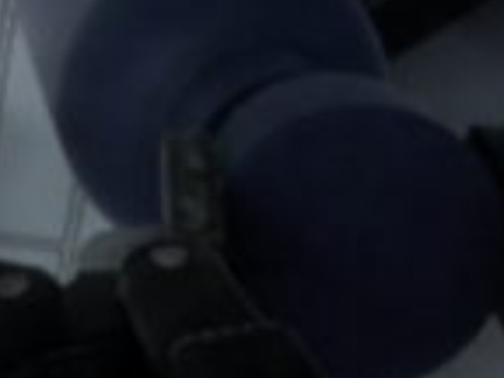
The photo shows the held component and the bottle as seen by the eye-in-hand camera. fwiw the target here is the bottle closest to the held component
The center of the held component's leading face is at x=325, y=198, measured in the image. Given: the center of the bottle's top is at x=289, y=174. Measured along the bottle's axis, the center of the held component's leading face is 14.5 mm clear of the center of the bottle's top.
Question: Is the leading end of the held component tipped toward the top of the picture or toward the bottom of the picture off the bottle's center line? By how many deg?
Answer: 3 degrees down
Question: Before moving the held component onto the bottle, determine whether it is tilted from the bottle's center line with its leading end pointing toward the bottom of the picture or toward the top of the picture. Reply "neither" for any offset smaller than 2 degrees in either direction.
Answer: Down
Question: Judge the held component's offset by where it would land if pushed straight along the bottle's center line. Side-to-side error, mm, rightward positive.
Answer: 2 mm
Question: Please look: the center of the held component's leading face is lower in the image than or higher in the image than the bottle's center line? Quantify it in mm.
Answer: 1 mm higher
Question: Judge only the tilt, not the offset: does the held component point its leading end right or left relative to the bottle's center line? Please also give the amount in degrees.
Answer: 10 degrees right
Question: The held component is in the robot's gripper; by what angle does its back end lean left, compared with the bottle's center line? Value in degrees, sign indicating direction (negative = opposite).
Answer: 10
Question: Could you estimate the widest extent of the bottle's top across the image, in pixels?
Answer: 207
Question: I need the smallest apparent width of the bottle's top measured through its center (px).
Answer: 186
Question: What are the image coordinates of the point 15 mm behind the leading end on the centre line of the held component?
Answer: x=342, y=227
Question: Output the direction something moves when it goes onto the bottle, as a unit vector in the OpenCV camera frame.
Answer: [-0.14, -0.27, 0.95]
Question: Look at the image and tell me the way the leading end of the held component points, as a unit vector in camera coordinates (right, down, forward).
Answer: [0.03, -0.21, 0.98]
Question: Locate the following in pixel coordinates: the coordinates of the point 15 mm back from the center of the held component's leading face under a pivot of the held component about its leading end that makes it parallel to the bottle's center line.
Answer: x=358, y=232
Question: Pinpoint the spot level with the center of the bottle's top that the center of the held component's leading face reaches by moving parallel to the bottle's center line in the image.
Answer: x=297, y=169
